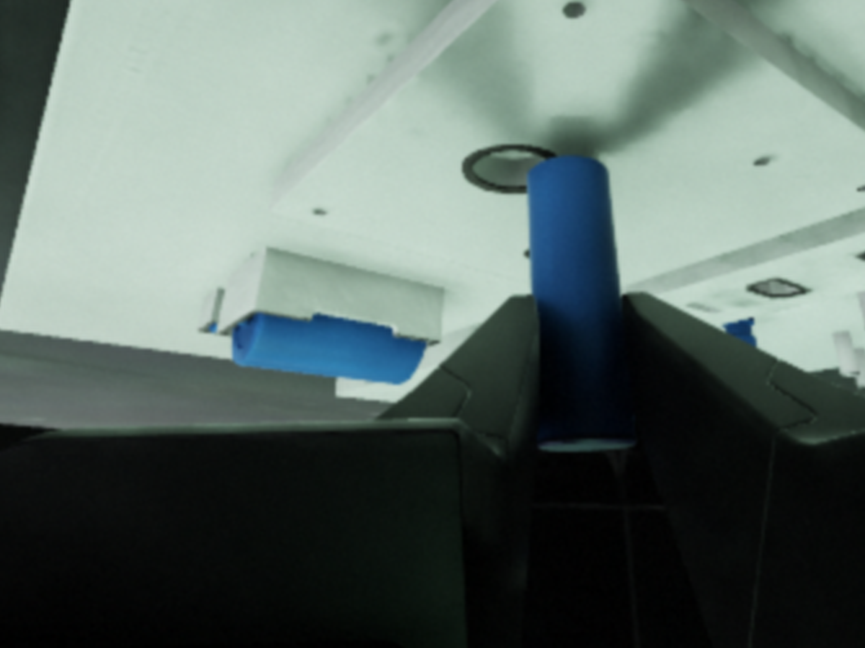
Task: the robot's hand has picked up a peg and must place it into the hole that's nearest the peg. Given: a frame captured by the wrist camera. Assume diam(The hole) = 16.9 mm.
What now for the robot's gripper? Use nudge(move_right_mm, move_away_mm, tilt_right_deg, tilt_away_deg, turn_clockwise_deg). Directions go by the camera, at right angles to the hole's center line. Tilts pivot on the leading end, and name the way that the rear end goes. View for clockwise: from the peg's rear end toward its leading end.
nudge(-11.1, 9.6, -2, 0, 0)
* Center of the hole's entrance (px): (512, 171)
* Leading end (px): (567, 174)
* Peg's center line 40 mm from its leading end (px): (582, 386)
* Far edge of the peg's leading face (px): (566, 192)
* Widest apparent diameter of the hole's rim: 80 px
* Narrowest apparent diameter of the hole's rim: 38 px
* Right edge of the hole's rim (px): (553, 170)
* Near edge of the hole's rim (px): (511, 150)

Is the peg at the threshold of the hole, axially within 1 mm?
No
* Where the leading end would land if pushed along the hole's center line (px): (566, 147)
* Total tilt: 1.6 deg
